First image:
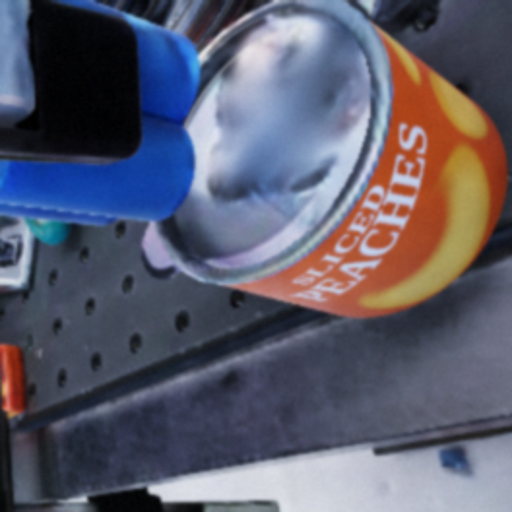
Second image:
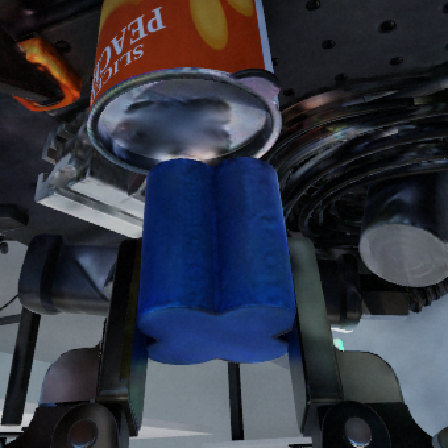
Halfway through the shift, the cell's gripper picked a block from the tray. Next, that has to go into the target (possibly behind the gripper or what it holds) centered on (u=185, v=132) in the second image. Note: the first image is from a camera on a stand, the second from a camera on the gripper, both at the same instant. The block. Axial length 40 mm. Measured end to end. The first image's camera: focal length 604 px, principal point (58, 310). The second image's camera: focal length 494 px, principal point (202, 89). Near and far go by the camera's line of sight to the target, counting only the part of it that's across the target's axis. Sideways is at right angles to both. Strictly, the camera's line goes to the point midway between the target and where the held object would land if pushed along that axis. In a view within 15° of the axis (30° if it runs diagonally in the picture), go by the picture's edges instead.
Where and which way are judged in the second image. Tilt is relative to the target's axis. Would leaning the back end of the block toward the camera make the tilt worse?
Yes
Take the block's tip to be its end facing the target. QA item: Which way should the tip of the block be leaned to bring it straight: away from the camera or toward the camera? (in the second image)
The tip should be leaned 8° toward the camera.
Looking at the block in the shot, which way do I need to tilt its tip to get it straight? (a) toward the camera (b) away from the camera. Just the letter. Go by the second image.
a
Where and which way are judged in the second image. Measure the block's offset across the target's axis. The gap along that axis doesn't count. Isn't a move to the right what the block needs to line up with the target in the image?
No
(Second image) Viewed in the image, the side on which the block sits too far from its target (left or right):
Right
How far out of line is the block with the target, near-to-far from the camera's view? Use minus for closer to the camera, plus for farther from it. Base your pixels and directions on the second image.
-5.3 mm
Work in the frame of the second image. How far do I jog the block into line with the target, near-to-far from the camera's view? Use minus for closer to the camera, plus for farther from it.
+5.3 mm
